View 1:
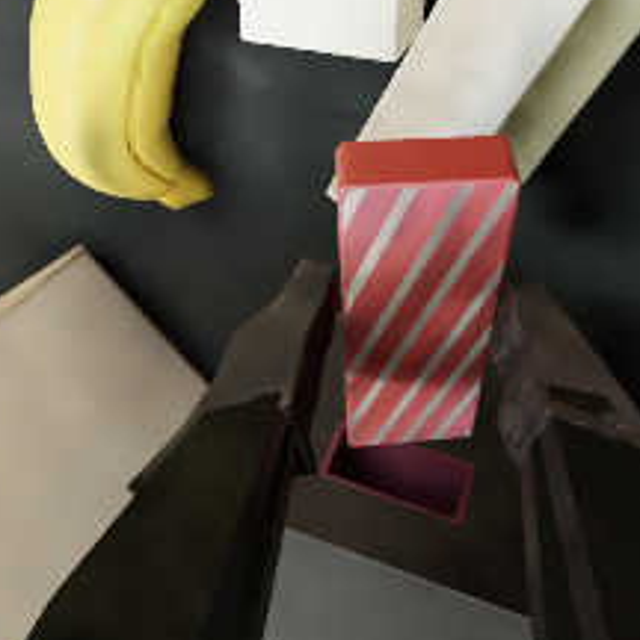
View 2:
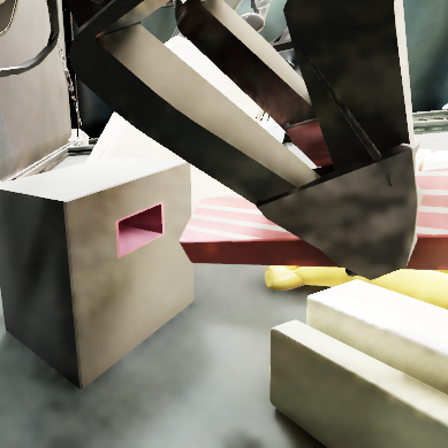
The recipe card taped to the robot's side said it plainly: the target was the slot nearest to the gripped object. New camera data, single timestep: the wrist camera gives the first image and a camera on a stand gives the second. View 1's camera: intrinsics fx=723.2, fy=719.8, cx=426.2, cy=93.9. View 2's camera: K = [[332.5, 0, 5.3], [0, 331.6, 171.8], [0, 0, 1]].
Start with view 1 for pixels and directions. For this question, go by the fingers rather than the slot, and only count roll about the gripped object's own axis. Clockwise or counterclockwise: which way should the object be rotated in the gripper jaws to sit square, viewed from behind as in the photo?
Clockwise

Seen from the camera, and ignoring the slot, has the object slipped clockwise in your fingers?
No

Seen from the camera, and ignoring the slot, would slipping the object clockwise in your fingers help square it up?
Yes

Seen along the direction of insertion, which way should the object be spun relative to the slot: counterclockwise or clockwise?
It should be spun clockwise.

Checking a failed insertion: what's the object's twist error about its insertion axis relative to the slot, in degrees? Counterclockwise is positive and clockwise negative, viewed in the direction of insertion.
23°

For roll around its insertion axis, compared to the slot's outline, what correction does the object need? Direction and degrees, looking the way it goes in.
Clockwise 23°

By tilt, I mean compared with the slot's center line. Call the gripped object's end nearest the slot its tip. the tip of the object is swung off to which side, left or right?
right

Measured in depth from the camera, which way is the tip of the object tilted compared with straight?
Away from the camera

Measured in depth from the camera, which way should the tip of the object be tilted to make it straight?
Toward the camera

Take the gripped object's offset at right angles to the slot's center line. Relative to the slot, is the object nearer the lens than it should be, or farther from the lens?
Nearer

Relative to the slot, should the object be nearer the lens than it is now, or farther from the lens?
Farther

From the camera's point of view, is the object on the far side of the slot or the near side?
The near side
